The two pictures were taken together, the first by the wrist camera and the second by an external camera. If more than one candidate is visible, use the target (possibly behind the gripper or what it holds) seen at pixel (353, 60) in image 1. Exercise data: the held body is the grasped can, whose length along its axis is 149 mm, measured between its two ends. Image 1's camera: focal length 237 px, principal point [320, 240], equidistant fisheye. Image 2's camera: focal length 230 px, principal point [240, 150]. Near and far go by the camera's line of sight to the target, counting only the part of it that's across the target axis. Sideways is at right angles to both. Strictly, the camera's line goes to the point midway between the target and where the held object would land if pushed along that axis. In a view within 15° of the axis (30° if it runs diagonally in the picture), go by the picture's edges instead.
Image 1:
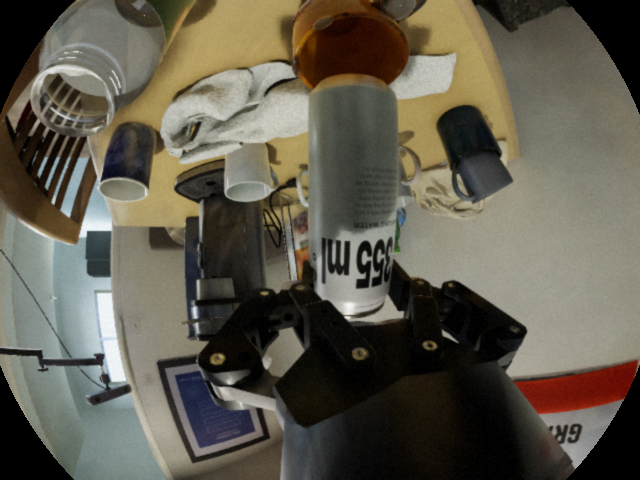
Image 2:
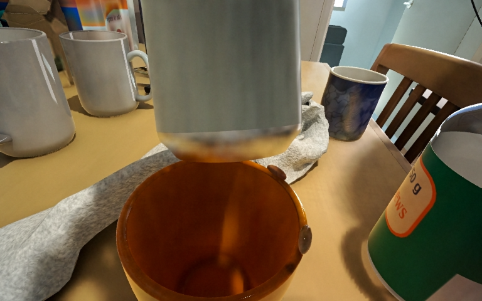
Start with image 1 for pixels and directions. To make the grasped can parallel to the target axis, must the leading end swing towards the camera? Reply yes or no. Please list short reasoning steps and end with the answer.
If it were straight, the grasped can would be seen about 45° from end-on
It's seen about 67° from end-on
Its back end leans 67 - 45 = 22° away from the camera, so its leading end points towards the camera
So: No

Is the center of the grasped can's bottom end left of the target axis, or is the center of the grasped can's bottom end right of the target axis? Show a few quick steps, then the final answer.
Leading end at [352, 86], target at [353, 60]
Gap along the axis ≈ 28.7 mm
Pushed straight in, it lands at [343, 62]
Its miss has a component of 10.1 px left
Scale that way ≈ 1.35 px/mm
Offset = 10.1 / 1.35 = 7.5 mm
So: Left

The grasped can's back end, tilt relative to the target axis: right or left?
Left
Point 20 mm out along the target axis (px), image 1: [360, 77]
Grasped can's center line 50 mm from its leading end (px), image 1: [353, 158]
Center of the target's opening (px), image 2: [217, 206]
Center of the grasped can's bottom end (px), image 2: [231, 151]
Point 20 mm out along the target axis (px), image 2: [217, 175]
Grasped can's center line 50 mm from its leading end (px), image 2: [223, 25]
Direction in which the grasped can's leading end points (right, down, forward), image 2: [0.06, 0.98, 0.17]
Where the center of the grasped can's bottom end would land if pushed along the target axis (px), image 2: [228, 199]
